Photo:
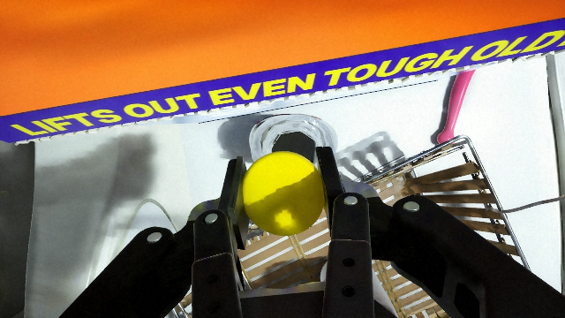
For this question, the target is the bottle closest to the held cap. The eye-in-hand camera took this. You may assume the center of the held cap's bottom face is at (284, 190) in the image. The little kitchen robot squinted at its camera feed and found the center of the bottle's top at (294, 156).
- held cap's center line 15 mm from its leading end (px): (282, 193)
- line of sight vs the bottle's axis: 5.7°
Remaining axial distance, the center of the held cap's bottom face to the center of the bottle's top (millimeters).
Hard to tell when looking along the axis: roughly 24 to 43 mm. A side view would settle it.
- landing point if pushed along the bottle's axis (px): (286, 179)
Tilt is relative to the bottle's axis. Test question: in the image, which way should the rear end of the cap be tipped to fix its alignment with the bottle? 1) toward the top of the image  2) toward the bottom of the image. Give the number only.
2
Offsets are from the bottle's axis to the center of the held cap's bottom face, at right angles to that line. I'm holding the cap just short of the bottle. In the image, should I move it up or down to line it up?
up
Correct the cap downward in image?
No
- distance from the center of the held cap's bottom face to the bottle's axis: 13 mm
